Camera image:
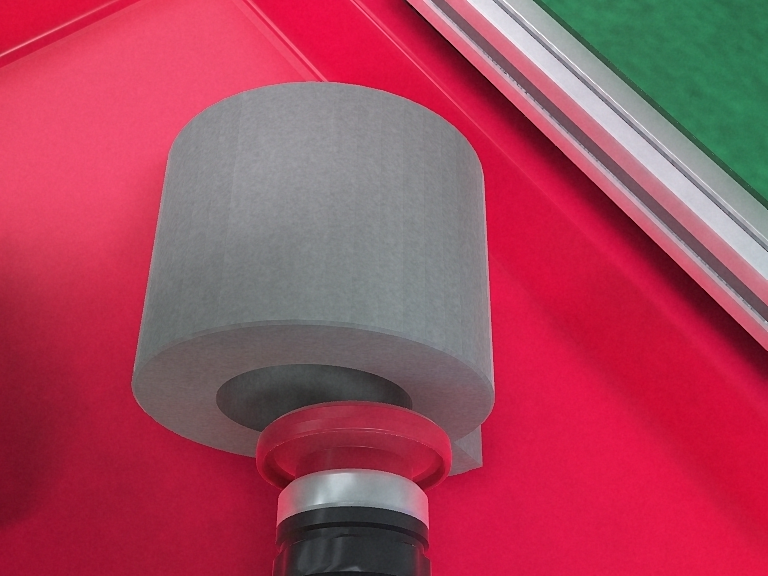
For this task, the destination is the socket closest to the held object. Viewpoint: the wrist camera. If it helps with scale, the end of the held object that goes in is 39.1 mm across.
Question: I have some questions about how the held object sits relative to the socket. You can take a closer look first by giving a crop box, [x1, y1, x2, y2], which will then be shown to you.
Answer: [120, 116, 580, 576]
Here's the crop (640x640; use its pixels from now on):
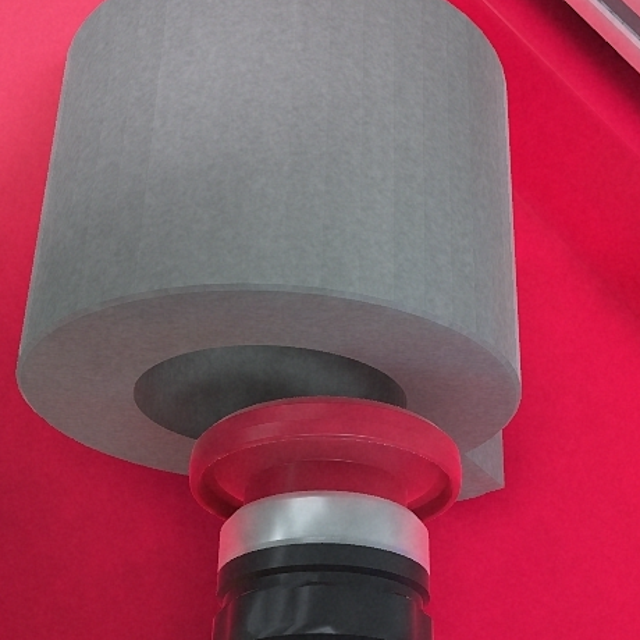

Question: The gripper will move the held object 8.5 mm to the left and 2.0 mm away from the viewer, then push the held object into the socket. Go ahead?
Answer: No. Swing the held object's back end 3° away from the viewer, pivoting on its leading end. Then make that move, and guide it straight in.

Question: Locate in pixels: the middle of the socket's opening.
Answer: (270, 403)

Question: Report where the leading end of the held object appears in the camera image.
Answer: (326, 440)

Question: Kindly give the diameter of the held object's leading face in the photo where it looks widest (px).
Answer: 241

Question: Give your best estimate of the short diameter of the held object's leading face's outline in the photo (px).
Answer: 100

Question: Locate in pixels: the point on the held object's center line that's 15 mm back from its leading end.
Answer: (324, 539)

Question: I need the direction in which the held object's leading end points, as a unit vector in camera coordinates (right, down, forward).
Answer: [0.00, -0.84, 0.55]

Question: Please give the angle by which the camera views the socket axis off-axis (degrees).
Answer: 68

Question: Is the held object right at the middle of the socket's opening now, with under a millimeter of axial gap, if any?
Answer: no

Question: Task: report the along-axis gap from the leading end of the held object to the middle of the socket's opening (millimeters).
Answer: 6.4

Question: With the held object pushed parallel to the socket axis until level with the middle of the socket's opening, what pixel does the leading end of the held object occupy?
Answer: (327, 399)
